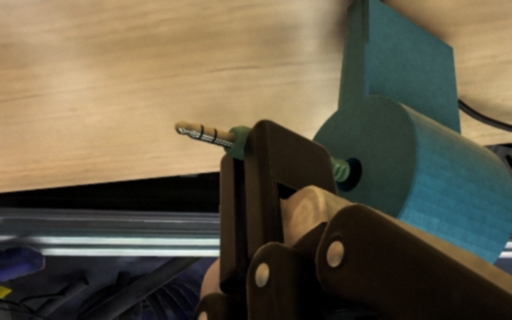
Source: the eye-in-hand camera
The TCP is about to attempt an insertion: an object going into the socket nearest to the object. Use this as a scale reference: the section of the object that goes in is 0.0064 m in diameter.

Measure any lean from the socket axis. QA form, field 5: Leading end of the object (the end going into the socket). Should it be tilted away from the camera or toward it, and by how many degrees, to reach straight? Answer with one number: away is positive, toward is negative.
-5°
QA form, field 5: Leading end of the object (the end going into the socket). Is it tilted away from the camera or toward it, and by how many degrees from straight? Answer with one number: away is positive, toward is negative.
5°
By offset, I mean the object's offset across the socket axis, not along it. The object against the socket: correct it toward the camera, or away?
away
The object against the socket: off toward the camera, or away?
toward the camera
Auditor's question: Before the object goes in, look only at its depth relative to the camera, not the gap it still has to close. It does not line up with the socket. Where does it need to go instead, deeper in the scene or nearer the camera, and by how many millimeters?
Deeper in the scene, 3 mm
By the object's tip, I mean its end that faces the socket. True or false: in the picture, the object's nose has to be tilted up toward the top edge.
False
